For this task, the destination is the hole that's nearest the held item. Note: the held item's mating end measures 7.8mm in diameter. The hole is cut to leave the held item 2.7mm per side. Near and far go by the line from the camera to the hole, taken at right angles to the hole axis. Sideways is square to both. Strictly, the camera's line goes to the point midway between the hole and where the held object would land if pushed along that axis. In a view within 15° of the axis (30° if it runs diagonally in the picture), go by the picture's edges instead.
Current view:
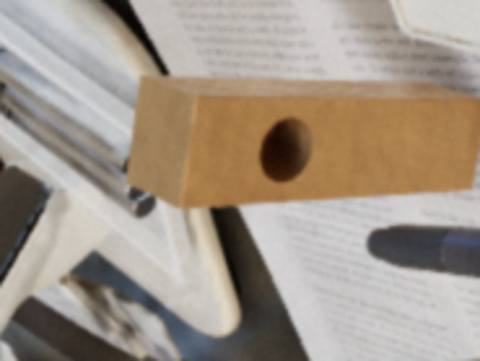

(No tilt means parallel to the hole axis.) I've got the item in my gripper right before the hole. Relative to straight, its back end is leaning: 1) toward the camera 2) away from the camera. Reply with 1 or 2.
1
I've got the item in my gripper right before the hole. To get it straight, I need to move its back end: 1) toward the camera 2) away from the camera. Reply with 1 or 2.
2
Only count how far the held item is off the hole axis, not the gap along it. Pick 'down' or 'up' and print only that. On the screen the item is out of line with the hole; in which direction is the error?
down
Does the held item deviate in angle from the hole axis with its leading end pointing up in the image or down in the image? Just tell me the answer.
Down
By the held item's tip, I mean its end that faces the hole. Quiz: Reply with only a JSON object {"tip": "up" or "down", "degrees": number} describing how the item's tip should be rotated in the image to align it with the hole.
{"tip": "up", "degrees": 12}
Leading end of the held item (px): (373, 242)
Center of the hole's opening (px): (286, 150)
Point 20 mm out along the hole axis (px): (353, 176)
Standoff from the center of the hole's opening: 29.8 mm
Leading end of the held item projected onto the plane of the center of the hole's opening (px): (272, 198)
